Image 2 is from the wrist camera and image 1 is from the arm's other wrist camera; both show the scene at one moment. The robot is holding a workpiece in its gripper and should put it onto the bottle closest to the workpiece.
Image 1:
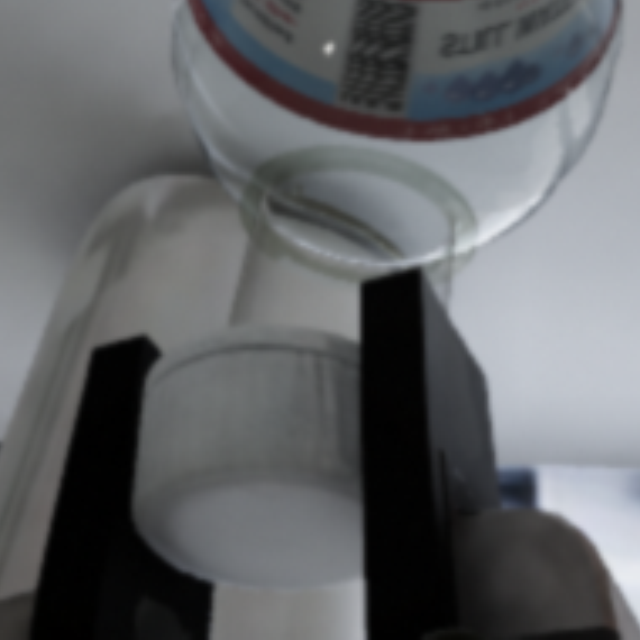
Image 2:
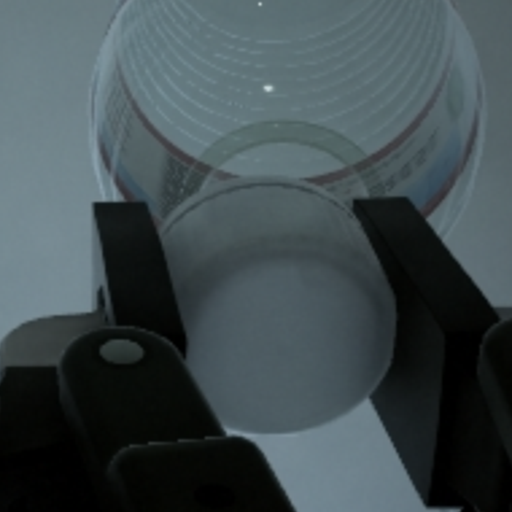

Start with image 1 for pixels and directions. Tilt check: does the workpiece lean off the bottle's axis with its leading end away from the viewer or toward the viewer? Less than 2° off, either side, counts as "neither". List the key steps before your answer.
If it were straight, the workpiece would be seen about 65° from end-on
It's seen about 59° from end-on
Its back end leans 65 - 59 = 6° toward the viewer, so its leading end points away from the viewer
Answer: away

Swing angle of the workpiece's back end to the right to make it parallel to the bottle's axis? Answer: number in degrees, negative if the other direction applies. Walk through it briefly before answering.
Leading end at (275, 400)
10 mm back along its center line: (272, 489)
If it were straight, that would be at (257, 491)
The difference has a component of 14.6 px to the right
At about 9.87 px/mm, that's 14.6 / 9.87 = 1.5 mm
Its back end leans asin(1.5 / 10) = 9° that way, so its leading end points to the left
Answer: -9

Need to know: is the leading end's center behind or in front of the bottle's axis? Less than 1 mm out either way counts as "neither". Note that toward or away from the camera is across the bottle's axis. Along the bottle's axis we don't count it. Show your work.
Image 1: leading end at (275, 400), bottle at (355, 230)
Image 2: leading end at (255, 277), bottle at (282, 219)
Let g be the gap along the axis, d the offset away from image 1's camera, and s the offset to the right in image 1
s ≈ -5.5 mm
In image 1 it looks 19.5 mm out along the axis: 0.83 g + 0.56 d + 0.01 s = 19.5
In image 2 it looks -3.4 mm across the axis (right is positive): -0.56 d + 0.83 s = -3.4
Solving: g = 25.0 mm, d = -2.1 mm
Answer: in front
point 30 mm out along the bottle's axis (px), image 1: (316, 464)
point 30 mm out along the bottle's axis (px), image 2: (284, 332)
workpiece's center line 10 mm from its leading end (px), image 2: (269, 319)
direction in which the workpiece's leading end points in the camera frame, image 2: [0.01, -0.42, 0.91]
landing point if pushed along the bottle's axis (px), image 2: (257, 189)
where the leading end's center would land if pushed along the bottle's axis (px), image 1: (313, 212)
